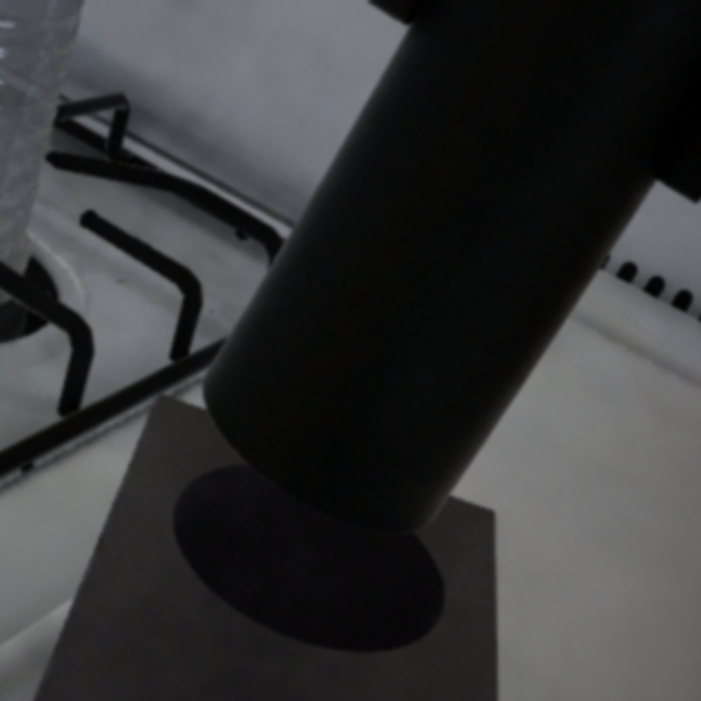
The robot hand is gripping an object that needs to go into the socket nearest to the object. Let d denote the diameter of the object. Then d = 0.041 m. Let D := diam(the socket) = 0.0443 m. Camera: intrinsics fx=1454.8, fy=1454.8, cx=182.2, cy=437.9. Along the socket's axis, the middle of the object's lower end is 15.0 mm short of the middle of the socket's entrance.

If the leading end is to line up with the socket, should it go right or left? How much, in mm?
Right, 5.0 mm
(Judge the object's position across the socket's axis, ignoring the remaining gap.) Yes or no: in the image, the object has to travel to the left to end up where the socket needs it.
No
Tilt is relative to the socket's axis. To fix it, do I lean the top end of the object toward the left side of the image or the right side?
Left side
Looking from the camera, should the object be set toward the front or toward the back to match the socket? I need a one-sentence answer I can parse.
It should be set toward the front.
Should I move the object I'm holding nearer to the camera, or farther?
I should move it nearer.
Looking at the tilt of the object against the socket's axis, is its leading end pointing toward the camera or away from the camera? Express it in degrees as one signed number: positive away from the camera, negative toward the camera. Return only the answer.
-4.6
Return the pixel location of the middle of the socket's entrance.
(310, 551)
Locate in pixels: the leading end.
(319, 445)
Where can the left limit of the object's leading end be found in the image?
(203, 376)
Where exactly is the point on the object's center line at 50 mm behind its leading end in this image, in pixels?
(496, 165)
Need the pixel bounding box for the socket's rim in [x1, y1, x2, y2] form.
[172, 464, 444, 652]
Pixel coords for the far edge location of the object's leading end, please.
(339, 395)
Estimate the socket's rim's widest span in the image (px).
288 px
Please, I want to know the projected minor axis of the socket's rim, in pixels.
161 px
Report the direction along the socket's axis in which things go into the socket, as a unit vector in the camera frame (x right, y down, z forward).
[-0.28, 0.80, 0.53]
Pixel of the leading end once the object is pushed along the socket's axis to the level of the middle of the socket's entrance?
(287, 521)
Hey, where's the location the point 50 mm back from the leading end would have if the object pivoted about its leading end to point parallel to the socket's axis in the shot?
(442, 148)
